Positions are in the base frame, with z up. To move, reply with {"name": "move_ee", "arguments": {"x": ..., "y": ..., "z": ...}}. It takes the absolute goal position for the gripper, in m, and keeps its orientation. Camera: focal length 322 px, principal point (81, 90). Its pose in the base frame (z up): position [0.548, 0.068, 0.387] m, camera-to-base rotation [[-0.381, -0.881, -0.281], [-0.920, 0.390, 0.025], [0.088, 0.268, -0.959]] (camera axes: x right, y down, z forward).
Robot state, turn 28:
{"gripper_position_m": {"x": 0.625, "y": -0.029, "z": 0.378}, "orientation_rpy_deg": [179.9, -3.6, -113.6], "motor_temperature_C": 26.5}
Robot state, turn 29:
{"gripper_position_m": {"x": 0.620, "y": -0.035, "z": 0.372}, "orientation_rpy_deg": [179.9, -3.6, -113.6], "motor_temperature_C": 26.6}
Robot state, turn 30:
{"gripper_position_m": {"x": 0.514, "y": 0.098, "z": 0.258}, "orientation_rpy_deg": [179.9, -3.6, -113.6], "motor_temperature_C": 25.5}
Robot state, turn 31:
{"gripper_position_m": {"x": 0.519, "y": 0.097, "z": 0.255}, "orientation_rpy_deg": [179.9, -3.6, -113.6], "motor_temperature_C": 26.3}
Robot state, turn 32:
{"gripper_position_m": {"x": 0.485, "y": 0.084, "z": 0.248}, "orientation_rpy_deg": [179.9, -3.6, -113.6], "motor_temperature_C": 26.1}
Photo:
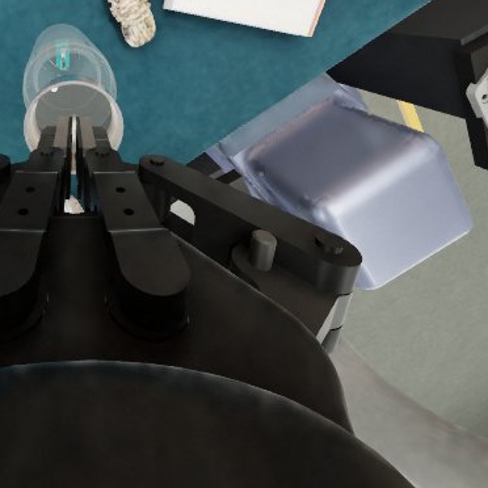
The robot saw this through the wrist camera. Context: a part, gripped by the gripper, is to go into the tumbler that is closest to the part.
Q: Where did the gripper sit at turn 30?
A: {"x": 0.514, "y": 0.098, "z": 0.258}
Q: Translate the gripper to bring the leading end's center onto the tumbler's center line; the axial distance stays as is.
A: {"name": "move_ee", "arguments": {"x": 0.488, "y": 0.083, "z": 0.248}}
